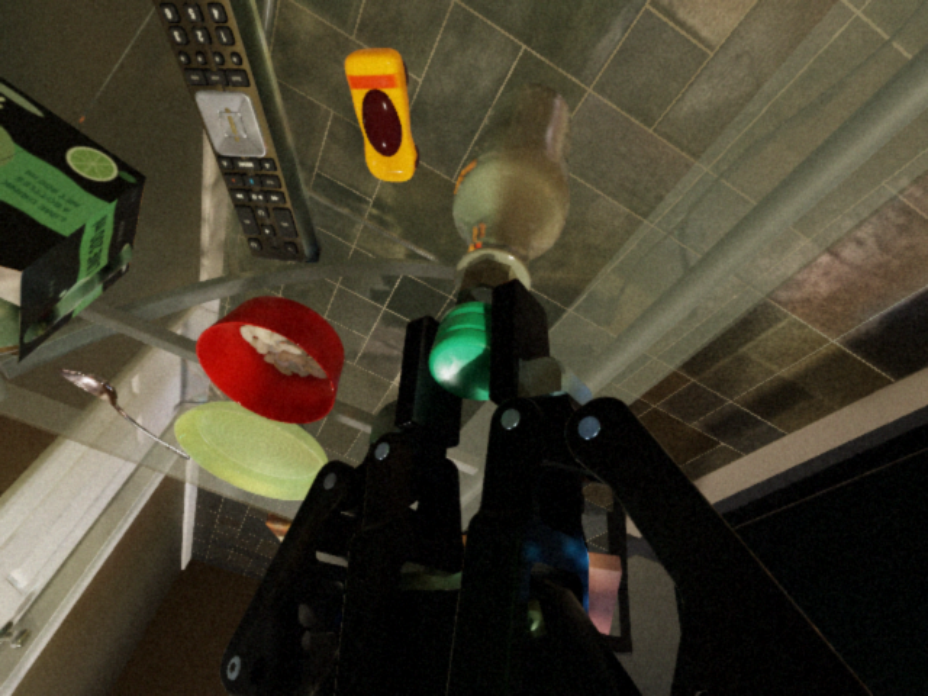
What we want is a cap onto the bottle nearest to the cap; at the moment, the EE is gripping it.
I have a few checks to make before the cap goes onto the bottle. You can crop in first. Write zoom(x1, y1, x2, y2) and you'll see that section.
zoom(410, 250, 560, 400)
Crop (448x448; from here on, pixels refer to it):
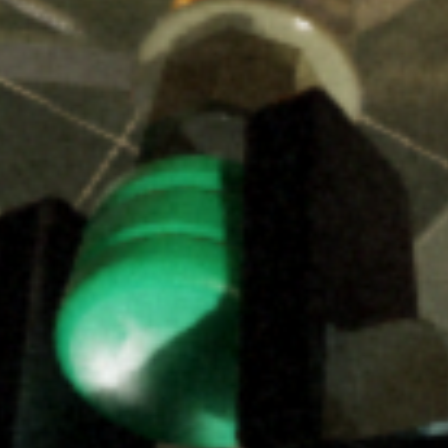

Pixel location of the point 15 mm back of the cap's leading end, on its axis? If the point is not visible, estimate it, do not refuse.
(187, 354)

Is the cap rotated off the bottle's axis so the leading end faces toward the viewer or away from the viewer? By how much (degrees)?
0°

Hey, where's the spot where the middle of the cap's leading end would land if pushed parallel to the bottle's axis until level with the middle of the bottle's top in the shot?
(225, 191)

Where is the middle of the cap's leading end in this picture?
(211, 250)

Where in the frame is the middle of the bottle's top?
(225, 178)

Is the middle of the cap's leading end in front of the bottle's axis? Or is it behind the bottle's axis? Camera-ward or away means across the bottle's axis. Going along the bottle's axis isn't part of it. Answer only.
Behind

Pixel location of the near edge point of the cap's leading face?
(234, 155)

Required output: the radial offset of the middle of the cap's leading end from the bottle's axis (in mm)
2 mm
